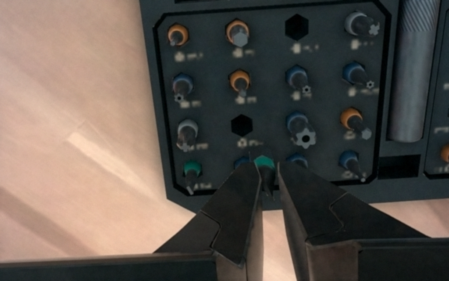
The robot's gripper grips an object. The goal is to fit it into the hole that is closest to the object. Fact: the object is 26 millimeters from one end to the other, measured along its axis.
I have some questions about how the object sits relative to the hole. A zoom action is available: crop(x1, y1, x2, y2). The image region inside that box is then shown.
crop(180, 70, 320, 210)
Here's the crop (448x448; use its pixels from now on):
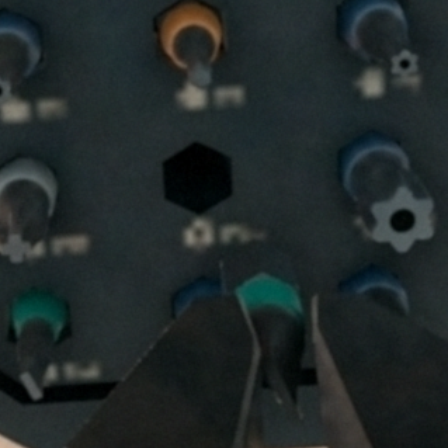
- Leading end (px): [254, 272]
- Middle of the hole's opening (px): [197, 178]
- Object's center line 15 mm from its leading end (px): [269, 337]
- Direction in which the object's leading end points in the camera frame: [0.00, -0.33, 0.95]
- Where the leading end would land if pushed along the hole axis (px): [241, 218]
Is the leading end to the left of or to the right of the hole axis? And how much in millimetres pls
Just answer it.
4 mm right
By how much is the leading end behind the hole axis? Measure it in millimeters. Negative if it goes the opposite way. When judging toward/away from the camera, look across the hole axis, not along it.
5
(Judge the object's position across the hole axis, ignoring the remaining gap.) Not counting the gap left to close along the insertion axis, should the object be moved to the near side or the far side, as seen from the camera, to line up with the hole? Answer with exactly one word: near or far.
near
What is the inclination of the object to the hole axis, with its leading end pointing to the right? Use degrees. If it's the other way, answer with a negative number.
0.5
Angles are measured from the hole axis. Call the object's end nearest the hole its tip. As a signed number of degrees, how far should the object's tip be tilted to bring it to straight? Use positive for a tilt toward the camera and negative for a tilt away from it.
+3.8°
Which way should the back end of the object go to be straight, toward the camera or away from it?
Away from the camera, by 3.8°.
